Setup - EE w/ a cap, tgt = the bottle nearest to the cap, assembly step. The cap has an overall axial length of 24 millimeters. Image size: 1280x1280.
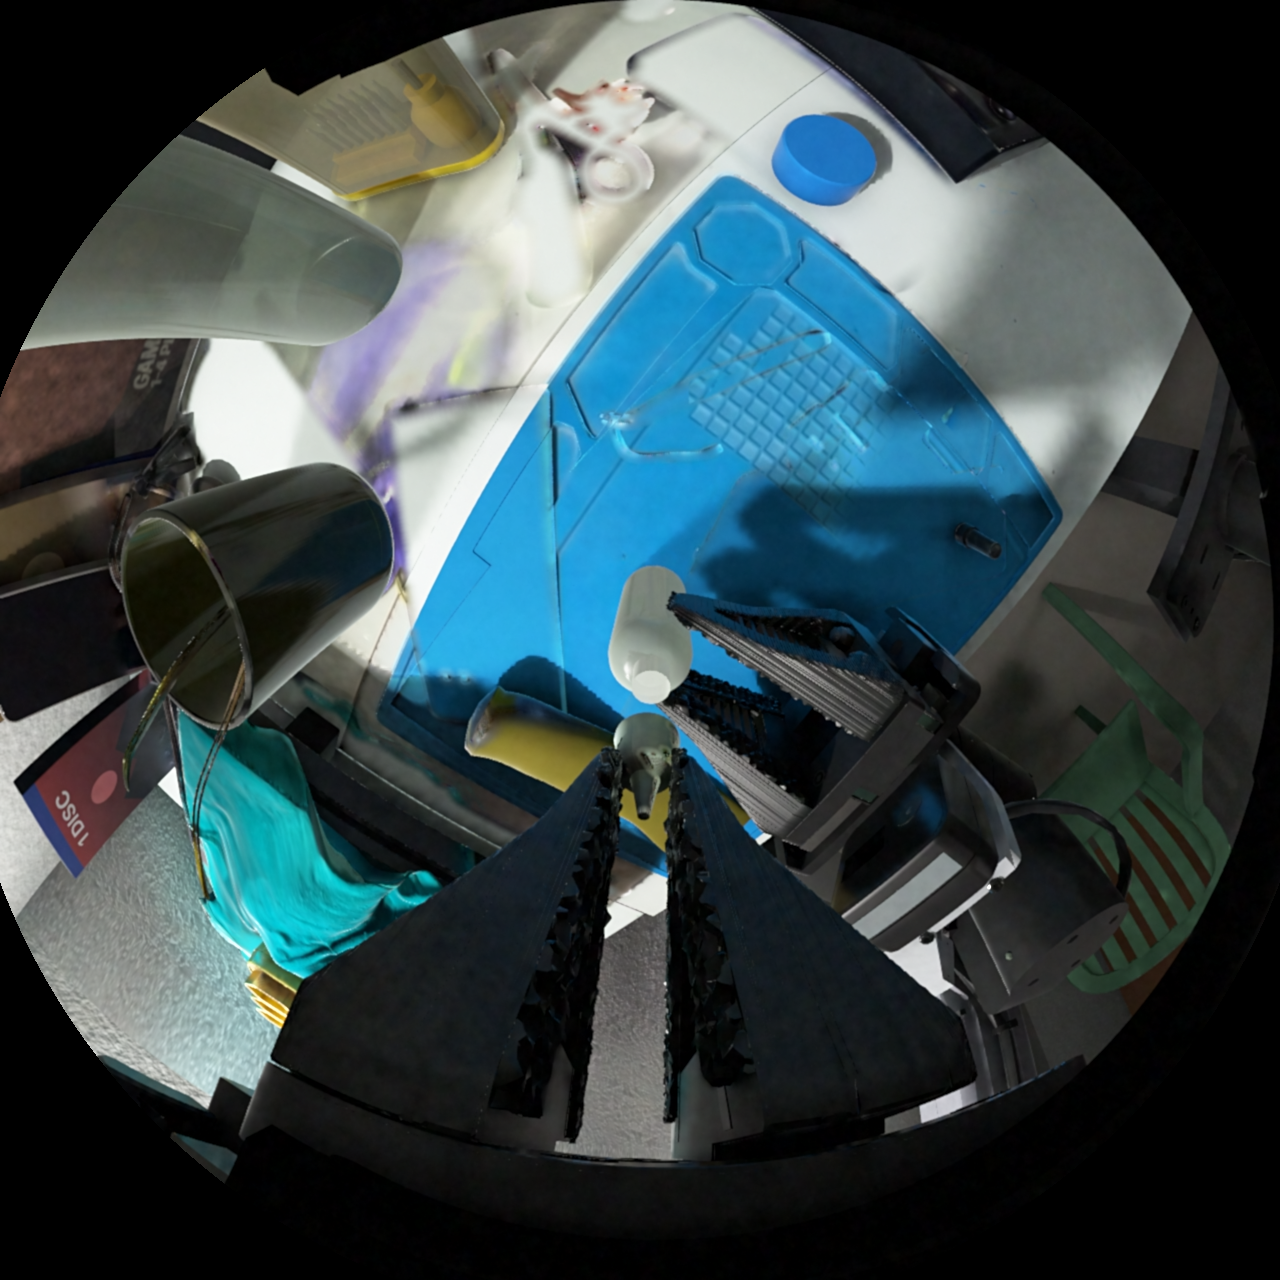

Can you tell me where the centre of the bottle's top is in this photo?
(650, 687)
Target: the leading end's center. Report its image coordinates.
(647, 738)
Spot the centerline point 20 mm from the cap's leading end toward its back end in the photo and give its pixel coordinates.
(643, 801)
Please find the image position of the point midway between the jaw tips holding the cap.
(645, 772)
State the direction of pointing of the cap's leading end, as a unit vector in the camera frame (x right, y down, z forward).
[0.05, -0.45, 0.89]
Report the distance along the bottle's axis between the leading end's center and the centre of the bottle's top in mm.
27 mm
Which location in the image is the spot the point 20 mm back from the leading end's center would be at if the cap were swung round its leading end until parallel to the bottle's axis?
(644, 800)
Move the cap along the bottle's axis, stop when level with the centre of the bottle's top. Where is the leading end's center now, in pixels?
(650, 678)
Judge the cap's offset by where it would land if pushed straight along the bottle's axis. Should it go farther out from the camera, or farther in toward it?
Farther out from the camera, 3 mm.
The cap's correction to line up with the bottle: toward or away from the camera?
Away
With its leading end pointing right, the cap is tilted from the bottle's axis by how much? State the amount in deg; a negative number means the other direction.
0
